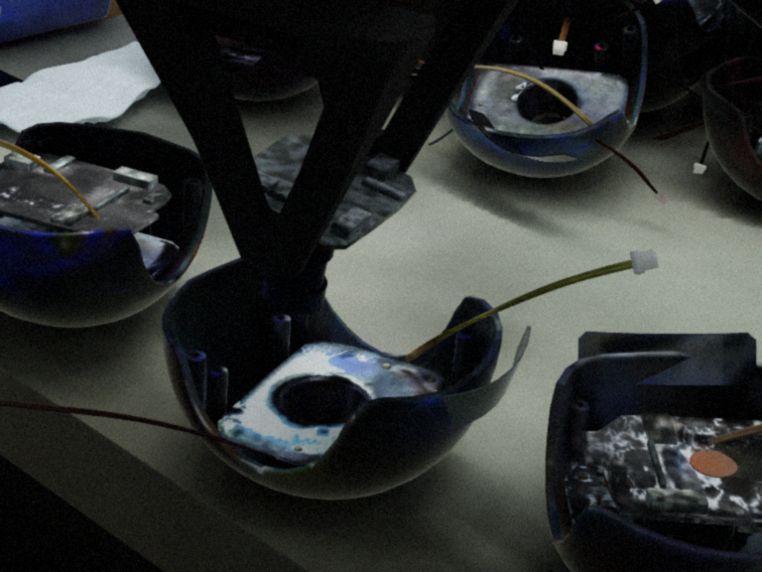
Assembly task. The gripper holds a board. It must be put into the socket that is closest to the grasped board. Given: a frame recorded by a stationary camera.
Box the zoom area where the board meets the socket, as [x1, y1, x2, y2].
[110, 240, 390, 520]
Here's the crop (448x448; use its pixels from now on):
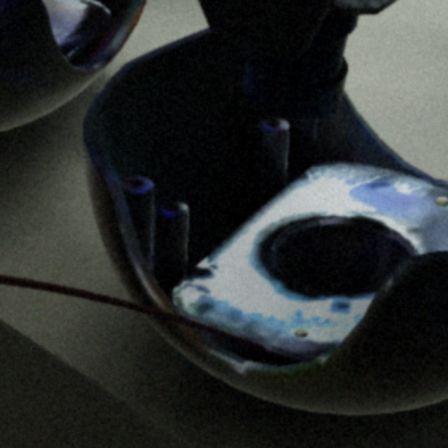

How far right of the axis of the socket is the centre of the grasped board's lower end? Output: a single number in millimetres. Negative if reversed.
-10.6

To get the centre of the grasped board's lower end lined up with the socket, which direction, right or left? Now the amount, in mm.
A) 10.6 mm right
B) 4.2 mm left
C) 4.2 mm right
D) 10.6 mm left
A

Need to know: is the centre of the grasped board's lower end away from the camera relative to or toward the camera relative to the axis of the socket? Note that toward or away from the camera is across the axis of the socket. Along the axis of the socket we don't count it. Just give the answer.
Away

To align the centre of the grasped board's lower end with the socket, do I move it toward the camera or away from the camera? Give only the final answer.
Toward

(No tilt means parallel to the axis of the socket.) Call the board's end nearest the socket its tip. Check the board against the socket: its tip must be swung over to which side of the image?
Right

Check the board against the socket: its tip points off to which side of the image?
Left

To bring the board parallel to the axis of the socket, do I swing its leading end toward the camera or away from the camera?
Toward

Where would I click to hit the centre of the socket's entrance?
(345, 254)

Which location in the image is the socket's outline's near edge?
(343, 293)

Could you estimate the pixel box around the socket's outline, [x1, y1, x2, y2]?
[272, 217, 418, 293]

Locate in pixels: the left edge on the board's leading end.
(240, 84)

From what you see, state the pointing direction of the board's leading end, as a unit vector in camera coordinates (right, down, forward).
[-0.20, 0.83, 0.53]

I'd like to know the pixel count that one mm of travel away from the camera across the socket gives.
3.2

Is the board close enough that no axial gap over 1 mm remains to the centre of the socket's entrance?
No

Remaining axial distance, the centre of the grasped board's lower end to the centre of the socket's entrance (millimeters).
27.2 mm

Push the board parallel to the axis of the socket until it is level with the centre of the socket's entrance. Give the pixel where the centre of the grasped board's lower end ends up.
(281, 240)
